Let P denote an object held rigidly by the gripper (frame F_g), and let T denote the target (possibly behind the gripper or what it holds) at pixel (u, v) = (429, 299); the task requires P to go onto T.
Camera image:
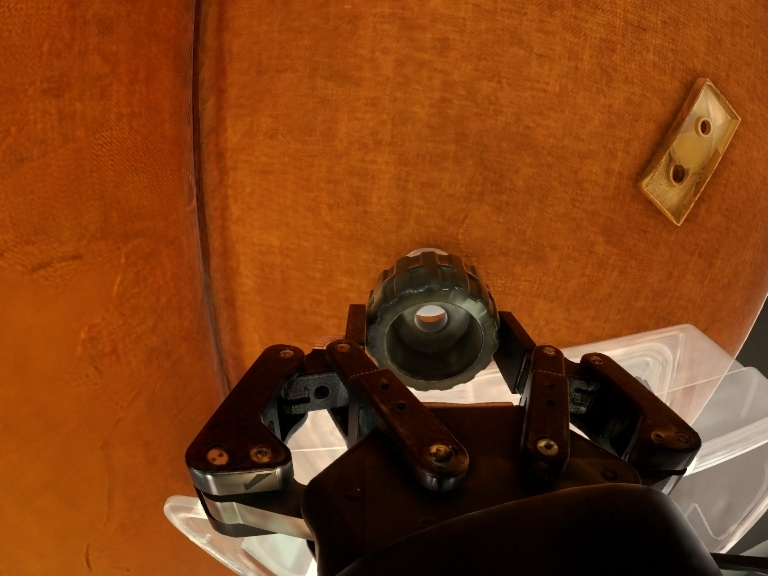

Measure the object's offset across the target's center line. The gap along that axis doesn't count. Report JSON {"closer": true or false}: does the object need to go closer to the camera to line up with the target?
{"closer": true}
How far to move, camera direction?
2 mm toward the camera.
